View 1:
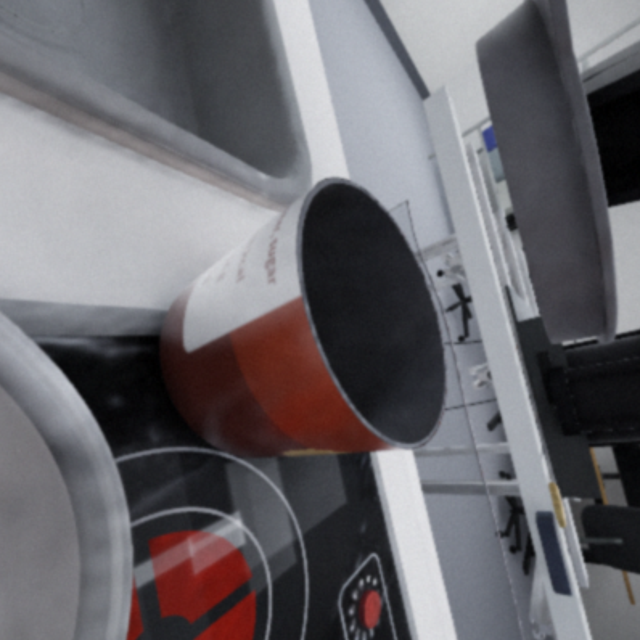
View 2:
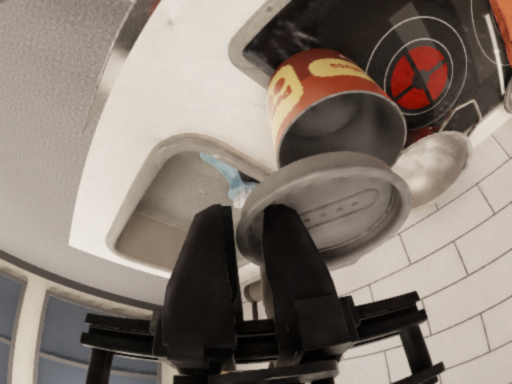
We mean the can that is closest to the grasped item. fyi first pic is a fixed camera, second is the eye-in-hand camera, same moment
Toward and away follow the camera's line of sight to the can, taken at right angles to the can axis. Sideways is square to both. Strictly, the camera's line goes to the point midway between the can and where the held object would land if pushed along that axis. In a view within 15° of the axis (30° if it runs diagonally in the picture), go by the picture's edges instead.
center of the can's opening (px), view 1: [394, 313]
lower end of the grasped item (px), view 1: [516, 211]
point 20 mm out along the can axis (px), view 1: [478, 283]
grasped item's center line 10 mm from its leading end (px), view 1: [569, 188]
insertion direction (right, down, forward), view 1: [-0.79, 0.21, 0.57]
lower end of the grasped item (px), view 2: [322, 212]
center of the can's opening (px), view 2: [345, 152]
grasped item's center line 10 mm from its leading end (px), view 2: [328, 234]
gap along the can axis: 29.3 mm
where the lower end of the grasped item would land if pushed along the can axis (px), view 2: [306, 159]
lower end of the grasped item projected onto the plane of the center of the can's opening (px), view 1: [401, 264]

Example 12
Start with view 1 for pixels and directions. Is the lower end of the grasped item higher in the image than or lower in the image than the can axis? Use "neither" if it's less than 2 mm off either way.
higher

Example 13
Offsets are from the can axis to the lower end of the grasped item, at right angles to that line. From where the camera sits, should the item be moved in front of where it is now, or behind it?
in front

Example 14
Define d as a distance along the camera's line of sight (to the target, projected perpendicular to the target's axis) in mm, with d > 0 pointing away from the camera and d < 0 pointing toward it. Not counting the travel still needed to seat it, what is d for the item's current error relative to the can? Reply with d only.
15.2

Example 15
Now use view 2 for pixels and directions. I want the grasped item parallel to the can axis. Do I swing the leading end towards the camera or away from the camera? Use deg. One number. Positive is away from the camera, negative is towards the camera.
-1
